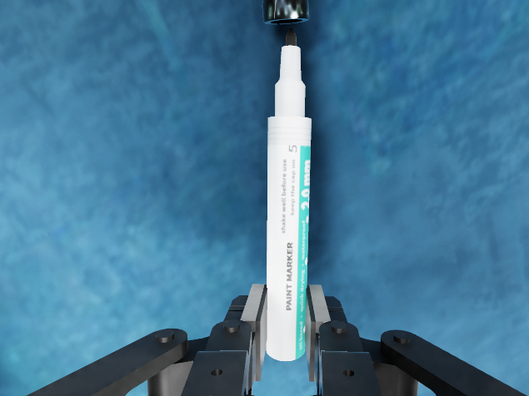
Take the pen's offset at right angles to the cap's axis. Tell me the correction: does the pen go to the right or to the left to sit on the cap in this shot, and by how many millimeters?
To the left, 1.5 millimeters
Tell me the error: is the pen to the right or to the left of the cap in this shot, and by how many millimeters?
To the right, 1.5 millimeters
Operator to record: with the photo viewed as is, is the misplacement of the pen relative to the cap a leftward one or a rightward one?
Rightward
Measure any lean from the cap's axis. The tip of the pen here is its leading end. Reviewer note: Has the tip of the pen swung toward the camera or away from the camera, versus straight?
The tip has swung 13° away from the camera.
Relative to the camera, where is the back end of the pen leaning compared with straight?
Toward the camera
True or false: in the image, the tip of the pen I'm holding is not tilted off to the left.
True
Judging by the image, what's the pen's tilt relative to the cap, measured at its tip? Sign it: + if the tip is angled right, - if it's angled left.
5°
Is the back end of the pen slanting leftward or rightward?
It slants leftward.
